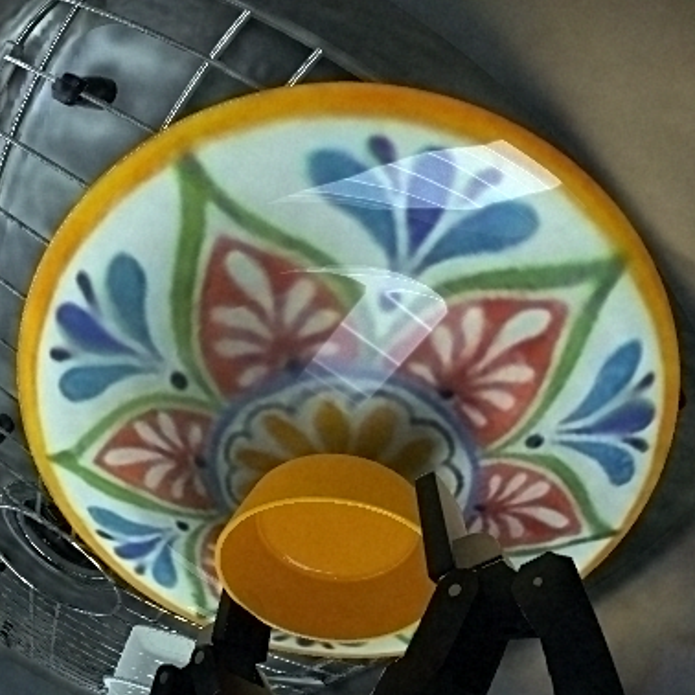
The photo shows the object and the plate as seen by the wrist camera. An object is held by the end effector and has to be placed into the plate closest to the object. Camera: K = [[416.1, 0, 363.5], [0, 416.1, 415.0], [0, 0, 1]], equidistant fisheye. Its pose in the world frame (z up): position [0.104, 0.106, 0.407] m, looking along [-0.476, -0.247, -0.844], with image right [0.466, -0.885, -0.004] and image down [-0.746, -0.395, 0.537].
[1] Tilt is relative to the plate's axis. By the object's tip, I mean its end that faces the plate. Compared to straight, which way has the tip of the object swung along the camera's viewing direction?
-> Away from the camera
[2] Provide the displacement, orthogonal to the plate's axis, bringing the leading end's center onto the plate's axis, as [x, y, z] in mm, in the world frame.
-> [-0.4, 0.0, 0.0]
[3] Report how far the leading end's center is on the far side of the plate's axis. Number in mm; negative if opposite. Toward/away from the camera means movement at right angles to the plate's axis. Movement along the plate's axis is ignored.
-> -0.3
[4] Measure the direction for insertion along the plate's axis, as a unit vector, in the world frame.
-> [0.00, 0.00, -1.00]
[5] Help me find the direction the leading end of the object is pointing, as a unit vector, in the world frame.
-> [-0.03, -0.05, -1.00]
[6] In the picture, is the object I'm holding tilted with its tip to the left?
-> No
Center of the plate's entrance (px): [337, 517]
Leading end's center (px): [337, 523]
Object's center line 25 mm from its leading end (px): [330, 577]
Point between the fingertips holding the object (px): [337, 520]
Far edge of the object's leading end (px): [333, 577]
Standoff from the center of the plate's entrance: 3.6 mm
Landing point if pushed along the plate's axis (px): [338, 516]
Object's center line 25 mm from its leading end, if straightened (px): [333, 579]
